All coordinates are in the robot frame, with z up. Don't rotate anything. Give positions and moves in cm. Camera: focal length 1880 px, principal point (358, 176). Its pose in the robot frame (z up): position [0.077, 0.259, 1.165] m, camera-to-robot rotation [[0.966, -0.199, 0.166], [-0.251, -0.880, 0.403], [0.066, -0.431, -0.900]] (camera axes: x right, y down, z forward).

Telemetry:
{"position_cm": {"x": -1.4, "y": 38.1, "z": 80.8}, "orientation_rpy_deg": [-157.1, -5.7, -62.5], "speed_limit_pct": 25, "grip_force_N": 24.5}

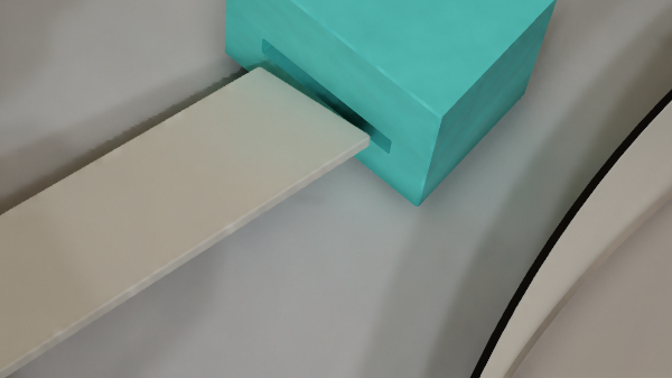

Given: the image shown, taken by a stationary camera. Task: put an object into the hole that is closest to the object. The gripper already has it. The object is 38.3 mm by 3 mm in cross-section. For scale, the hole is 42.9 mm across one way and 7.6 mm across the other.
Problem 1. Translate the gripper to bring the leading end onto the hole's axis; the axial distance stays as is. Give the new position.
{"x": -1.5, "y": 38.2, "z": 80.2}
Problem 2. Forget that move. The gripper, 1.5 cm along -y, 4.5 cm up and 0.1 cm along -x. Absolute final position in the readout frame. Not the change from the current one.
{"x": -1.5, "y": 36.6, "z": 85.3}
